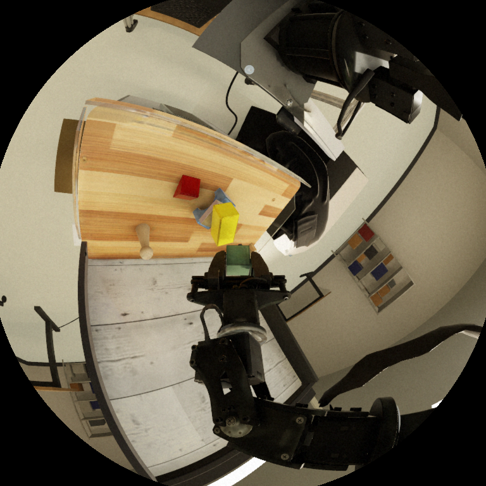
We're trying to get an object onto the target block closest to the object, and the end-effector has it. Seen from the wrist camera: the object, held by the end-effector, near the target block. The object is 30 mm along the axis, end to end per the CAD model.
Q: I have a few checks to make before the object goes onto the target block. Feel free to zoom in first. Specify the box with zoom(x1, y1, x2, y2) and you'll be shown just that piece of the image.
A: zoom(190, 190, 300, 300)
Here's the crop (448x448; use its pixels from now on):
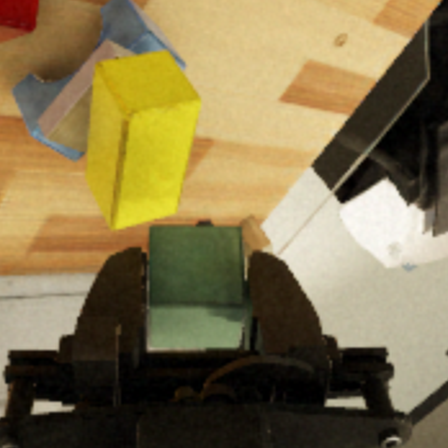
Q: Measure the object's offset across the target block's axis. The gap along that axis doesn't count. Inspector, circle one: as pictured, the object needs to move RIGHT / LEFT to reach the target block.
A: Right
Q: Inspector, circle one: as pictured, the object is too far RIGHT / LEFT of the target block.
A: Left
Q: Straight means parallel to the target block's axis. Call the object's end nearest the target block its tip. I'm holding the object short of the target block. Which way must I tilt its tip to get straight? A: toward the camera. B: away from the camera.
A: A
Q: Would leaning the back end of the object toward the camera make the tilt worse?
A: Yes
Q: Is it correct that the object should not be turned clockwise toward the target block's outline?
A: No
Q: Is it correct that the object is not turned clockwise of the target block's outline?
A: Yes
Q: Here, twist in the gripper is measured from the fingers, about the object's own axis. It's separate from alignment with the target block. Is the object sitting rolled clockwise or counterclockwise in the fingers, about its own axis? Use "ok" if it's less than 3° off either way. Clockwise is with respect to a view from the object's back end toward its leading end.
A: ok
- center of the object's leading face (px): (193, 249)
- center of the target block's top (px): (155, 171)
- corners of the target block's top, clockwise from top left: (126, 117), (204, 100), (178, 214), (112, 233)
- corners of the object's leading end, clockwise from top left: (148, 222), (242, 223), (234, 272), (149, 272)
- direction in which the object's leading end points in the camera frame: [-0.04, -0.80, 0.60]
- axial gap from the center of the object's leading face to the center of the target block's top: 33.1 mm
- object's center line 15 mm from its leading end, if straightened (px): (214, 284)
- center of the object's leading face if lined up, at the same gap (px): (197, 242)
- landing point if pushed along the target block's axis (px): (152, 178)
